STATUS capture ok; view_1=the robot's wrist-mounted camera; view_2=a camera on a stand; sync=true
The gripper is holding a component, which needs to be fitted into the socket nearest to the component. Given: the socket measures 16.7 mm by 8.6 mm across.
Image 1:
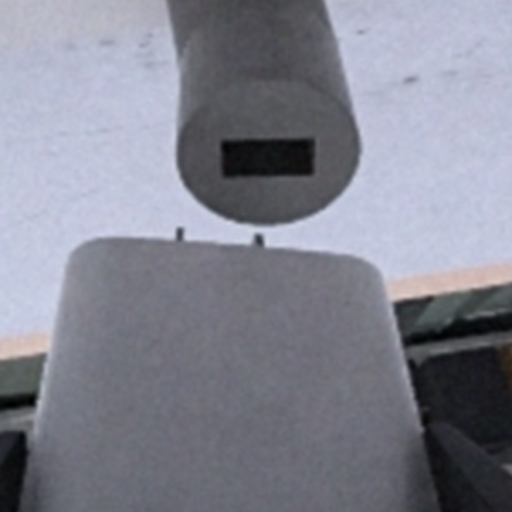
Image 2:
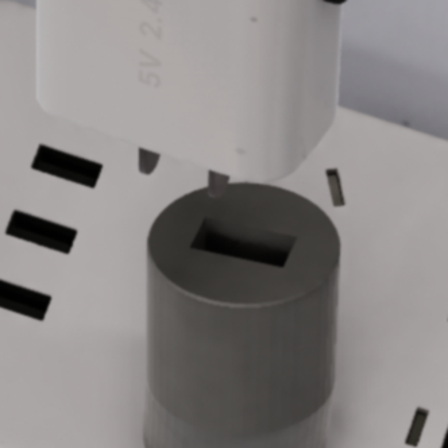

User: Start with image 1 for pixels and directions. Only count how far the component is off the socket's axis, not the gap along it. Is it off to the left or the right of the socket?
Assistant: left
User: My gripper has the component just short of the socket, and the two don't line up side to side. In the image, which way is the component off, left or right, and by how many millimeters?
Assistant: Left, 9 mm
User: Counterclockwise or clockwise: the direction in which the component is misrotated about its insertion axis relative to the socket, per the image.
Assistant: clockwise
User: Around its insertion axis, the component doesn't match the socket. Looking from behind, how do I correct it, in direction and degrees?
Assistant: Counter-clockwise by 8.5°
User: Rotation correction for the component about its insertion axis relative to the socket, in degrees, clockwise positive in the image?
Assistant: -8.5
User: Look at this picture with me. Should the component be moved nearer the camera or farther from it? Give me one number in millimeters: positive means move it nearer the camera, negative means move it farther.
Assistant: +5 mm
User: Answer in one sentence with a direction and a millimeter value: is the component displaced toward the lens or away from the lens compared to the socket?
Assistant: It is displaced 5 mm away from the lens.
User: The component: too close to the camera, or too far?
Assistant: Too far
